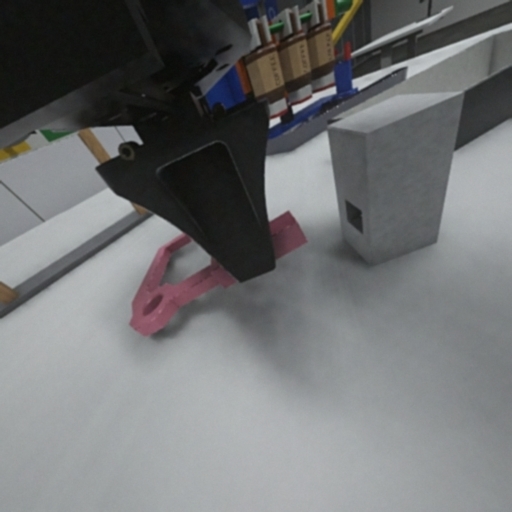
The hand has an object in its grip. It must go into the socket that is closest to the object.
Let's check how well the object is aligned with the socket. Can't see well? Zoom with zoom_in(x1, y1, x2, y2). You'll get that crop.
zoom_in(220, 110, 380, 270)
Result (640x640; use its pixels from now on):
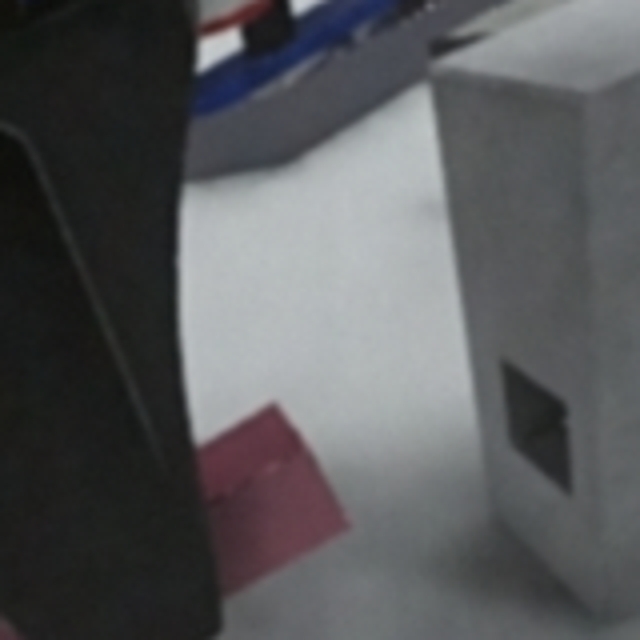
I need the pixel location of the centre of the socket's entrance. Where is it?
[535, 426]
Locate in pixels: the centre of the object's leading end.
[313, 462]
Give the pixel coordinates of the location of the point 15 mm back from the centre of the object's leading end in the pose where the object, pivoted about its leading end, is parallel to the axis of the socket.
[207, 505]
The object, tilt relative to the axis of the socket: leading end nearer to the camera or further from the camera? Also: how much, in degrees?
nearer, 5 deg
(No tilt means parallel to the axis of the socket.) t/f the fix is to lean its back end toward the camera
true
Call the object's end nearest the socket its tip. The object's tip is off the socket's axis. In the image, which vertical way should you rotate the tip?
Down
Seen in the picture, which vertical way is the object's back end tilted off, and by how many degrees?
Down, 8°
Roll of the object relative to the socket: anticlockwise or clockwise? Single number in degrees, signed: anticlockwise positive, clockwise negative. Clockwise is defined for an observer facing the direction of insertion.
3
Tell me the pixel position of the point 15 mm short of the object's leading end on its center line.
[214, 519]
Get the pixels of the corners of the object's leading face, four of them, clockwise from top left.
[274, 399], [309, 445], [353, 529], [316, 477]
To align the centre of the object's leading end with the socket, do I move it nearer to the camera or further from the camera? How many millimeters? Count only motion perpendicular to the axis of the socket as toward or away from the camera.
further, 4 mm
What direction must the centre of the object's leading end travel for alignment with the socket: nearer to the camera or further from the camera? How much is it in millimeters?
further, 4 mm
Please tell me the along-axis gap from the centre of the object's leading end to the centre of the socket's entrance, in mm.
30 mm
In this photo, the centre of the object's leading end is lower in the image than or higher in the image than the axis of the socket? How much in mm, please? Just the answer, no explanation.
higher, 7 mm
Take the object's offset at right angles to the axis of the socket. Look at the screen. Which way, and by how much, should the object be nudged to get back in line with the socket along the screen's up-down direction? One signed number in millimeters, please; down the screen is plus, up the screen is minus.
+7 mm
